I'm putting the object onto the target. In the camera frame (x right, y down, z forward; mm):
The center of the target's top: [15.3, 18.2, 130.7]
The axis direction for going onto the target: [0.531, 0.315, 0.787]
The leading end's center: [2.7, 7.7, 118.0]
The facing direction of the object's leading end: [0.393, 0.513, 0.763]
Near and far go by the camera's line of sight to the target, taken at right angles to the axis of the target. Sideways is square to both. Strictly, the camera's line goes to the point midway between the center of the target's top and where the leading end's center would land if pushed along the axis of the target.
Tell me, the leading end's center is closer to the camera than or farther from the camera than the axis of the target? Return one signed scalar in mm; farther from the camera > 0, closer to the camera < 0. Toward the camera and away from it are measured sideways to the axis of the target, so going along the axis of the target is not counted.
+4.6

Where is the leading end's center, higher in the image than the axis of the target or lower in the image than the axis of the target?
Higher

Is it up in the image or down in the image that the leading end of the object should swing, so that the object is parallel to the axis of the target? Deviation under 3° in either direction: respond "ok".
Up

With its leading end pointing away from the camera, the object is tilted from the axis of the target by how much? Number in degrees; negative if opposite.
+1
